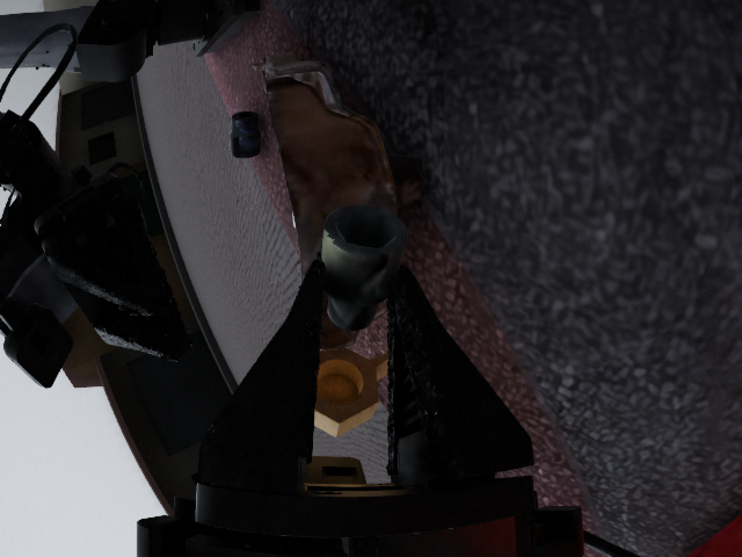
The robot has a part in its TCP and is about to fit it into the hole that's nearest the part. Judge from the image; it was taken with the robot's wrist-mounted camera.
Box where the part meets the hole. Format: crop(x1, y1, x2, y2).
crop(200, 190, 550, 540)
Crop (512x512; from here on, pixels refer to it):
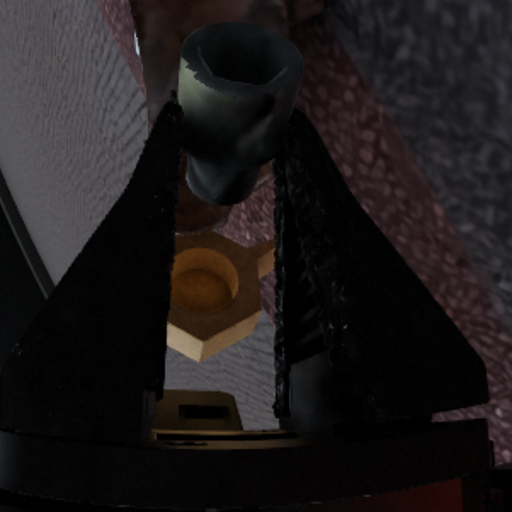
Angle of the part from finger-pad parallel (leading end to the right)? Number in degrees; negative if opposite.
0
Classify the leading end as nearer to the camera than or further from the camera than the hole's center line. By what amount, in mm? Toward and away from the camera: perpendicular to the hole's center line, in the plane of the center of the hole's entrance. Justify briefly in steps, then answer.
Leading end at x=221, y=178, hole at x=201, y=279
Gap along the axis ≈ 82.2 mm
Pushed straight in, it lands at x=199, y=300
Its miss has a component of 20.7 px nearer to the camera
Scale that way ≈ 2.12 px/mm
Offset = 20.7 / 2.12 = 9.8 mm
Answer: Nearer, 9.8 mm
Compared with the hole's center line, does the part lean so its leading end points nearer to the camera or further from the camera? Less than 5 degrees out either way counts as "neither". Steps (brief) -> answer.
If it were straight, the part would be seen about 39° from end-on
It's seen about 39° from end-on
Its back end leans 39 - 39 = 0°
Answer: neither
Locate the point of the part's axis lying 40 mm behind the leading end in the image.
x=241, y=63
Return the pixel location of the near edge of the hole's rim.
x=196, y=313
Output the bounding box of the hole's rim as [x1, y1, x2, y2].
[164, 247, 238, 313]
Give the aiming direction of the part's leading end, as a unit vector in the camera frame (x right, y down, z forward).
[-0.15, 0.70, 0.70]
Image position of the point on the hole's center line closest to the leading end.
x=223, y=152
